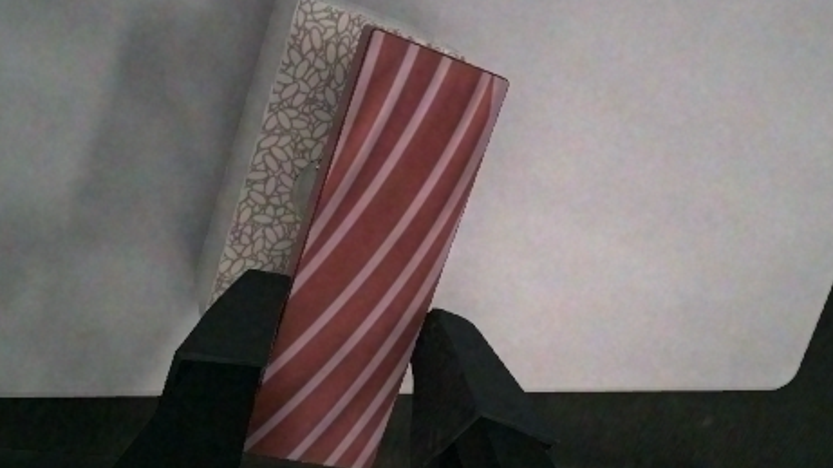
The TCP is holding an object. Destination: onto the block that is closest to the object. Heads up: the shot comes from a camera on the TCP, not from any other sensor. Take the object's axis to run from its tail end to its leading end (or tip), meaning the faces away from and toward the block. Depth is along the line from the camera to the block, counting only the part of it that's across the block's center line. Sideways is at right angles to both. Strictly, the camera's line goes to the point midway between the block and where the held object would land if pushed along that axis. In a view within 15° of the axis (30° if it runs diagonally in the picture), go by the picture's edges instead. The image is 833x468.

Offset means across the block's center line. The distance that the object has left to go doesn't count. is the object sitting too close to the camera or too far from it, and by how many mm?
too far from the camera, 1.8 mm
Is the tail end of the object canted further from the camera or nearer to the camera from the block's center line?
nearer
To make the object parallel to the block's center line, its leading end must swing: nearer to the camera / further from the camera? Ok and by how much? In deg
9 deg nearer
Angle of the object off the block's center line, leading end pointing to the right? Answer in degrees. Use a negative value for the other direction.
1
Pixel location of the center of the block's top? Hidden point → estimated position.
(331, 195)
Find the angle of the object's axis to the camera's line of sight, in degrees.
20
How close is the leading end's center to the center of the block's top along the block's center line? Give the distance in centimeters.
2.42 cm
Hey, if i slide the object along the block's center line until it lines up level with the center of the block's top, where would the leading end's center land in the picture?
(335, 202)
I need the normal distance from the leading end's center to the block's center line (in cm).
0.18
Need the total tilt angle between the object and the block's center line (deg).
9
